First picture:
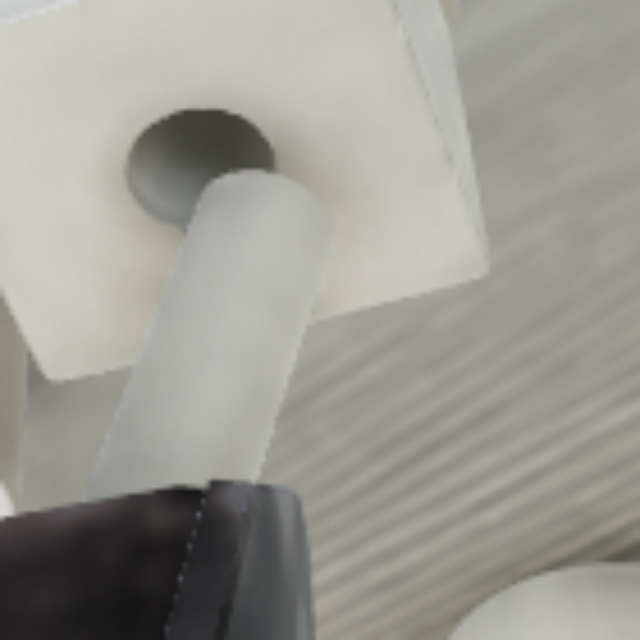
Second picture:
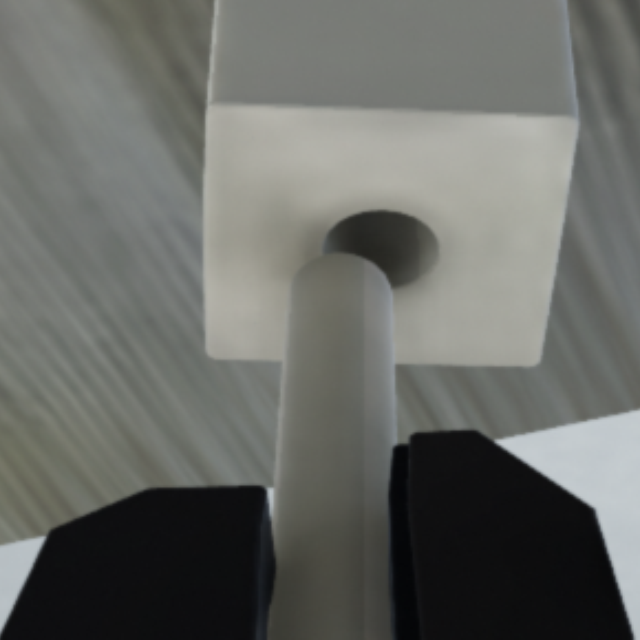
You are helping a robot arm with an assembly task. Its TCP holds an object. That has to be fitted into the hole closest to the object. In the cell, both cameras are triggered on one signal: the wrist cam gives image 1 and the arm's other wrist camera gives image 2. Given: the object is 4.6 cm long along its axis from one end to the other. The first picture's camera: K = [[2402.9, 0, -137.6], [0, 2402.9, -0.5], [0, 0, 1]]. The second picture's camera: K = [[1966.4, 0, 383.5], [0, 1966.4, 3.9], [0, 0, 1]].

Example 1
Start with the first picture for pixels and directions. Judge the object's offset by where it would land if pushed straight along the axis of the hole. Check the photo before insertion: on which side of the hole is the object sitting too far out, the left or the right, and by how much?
The right, 4.0 mm

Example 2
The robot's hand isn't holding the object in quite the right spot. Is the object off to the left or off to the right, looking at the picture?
It's off to the right.

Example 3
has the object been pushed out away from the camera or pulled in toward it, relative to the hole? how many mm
pushed out away from the camera, 2.2 mm

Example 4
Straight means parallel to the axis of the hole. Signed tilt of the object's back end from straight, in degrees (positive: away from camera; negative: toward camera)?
+6°

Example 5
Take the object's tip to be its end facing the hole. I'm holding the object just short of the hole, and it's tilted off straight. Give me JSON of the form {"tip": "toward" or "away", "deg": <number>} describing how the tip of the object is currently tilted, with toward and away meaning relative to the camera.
{"tip": "toward", "deg": 6}

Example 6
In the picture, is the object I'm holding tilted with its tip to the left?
No

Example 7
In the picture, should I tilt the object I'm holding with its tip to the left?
Yes

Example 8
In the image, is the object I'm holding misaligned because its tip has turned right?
Yes
